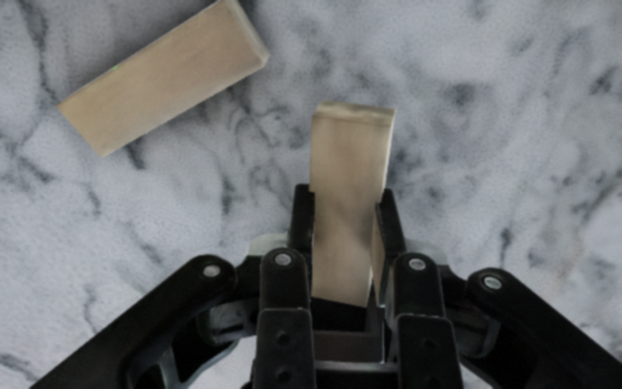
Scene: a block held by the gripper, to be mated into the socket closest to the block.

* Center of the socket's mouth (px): [335, 314]
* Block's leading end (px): [338, 288]
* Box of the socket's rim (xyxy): [299, 296, 371, 332]
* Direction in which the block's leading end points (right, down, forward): [-0.03, 0.84, 0.54]
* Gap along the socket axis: 2.9 mm
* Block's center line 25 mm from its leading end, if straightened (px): [342, 239]
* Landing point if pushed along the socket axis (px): [338, 294]
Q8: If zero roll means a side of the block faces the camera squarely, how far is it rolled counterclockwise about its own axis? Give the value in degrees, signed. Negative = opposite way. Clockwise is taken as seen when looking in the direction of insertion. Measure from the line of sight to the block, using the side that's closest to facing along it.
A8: -8
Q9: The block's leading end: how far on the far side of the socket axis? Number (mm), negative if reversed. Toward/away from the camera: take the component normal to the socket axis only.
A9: +10.7
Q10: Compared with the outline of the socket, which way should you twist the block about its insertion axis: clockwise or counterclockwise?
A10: Twist it counterclockwise.
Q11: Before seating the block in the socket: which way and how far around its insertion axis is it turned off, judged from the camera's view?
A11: clockwise 12°
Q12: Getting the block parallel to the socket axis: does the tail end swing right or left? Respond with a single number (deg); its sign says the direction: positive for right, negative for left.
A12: 0
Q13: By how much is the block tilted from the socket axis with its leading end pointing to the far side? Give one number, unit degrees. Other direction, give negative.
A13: 0
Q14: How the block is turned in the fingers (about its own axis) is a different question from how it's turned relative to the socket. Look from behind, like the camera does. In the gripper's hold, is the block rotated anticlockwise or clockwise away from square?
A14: It's rotated clockwise by 13 degrees.
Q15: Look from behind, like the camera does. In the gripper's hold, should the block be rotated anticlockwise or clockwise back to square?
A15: It should be rotated anticlockwise by 13 degrees.
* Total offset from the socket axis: 10.7 mm
